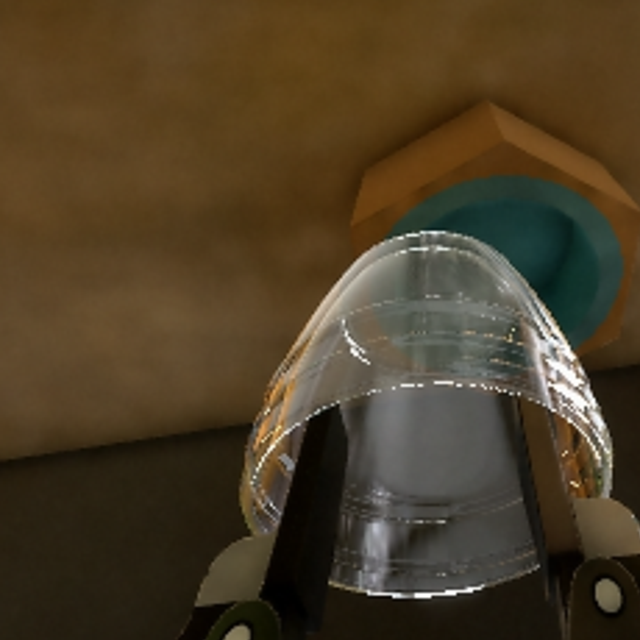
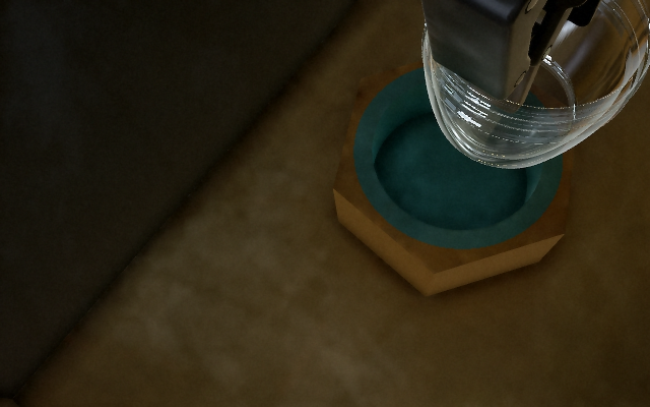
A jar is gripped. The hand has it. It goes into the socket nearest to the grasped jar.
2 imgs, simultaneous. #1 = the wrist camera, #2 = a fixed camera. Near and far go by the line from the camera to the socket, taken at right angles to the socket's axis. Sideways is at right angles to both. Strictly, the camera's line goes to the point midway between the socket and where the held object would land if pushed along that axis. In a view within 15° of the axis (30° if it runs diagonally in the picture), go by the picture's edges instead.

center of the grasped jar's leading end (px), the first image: (432, 305)
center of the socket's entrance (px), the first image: (498, 289)
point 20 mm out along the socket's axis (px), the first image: (507, 327)
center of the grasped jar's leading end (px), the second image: (503, 108)
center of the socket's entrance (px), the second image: (456, 150)
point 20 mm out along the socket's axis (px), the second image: (462, 130)
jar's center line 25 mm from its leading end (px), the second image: (516, 77)
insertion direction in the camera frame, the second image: [0.08, 0.36, 0.93]
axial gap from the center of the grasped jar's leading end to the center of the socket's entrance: 12 mm
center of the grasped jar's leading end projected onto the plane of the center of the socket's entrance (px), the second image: (498, 120)
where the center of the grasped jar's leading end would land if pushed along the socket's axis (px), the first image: (432, 282)
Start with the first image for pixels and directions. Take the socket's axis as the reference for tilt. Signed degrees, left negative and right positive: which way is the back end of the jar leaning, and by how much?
-2°
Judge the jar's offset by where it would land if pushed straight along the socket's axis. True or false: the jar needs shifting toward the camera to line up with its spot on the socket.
False
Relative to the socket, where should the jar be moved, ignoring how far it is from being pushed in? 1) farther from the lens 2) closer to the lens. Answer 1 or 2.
1
